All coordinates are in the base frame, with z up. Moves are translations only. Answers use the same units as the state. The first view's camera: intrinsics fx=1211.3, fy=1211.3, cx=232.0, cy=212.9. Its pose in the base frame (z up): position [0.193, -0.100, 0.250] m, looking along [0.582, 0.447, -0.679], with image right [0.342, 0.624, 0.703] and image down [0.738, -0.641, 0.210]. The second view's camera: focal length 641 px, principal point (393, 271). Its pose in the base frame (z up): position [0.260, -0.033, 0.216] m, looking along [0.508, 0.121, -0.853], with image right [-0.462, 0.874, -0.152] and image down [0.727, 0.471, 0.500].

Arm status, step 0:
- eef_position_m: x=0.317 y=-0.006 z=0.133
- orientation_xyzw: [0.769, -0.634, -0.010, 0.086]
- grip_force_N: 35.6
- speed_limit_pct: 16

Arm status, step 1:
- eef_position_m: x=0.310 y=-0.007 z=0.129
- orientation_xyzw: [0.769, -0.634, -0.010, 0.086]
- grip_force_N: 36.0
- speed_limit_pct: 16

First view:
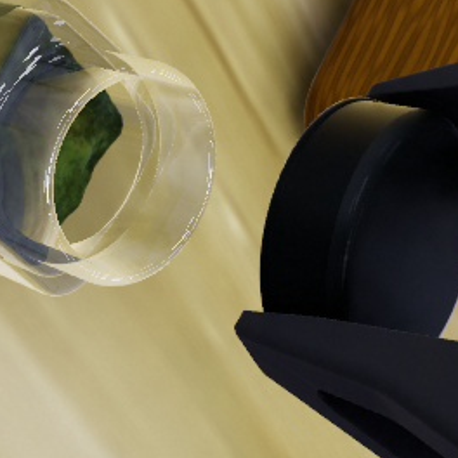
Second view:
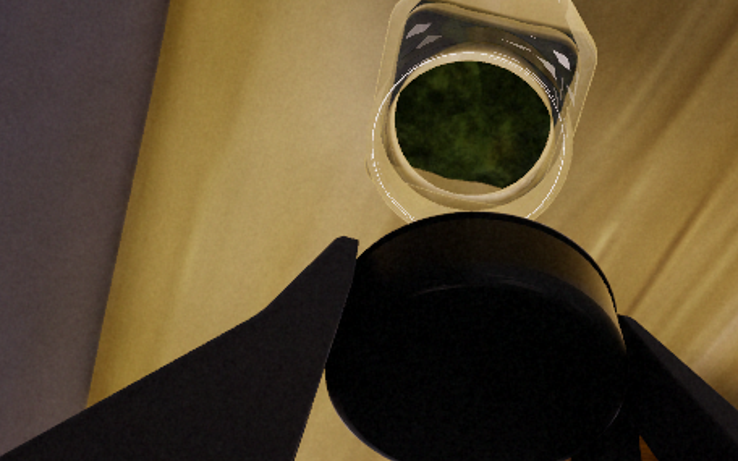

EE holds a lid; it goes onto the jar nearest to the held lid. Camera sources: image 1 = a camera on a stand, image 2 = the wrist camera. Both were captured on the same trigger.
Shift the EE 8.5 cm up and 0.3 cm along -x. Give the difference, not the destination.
x=-0.003 y=0.000 z=0.085

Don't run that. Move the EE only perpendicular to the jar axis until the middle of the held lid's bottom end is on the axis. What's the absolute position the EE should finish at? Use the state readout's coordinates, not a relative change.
x=0.295 y=-0.019 z=0.129
